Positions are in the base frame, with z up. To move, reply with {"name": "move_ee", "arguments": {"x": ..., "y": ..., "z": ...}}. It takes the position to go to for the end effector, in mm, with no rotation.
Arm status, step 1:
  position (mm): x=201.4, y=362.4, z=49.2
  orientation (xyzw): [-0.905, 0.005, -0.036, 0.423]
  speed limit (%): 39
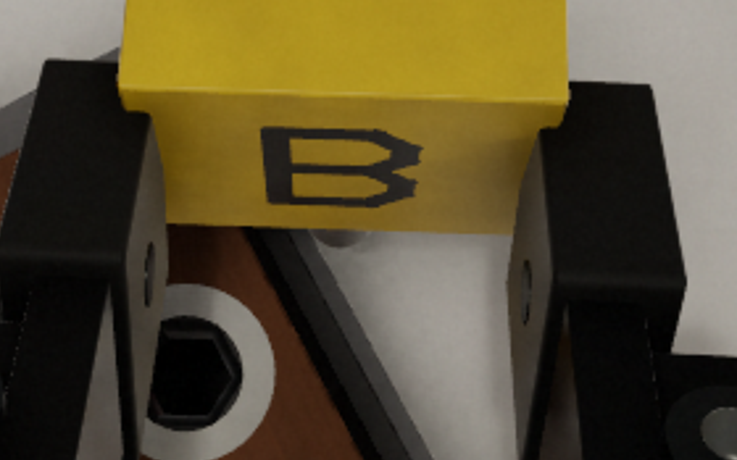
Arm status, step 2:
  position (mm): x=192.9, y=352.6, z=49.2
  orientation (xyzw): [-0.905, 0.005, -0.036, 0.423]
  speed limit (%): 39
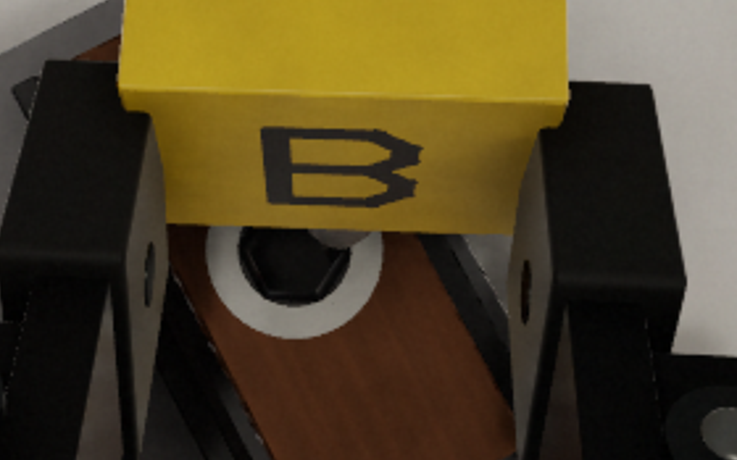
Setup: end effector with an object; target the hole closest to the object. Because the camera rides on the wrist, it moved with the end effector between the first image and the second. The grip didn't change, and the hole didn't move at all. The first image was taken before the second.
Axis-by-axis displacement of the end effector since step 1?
x=-8.5, y=-9.8, z=0.0
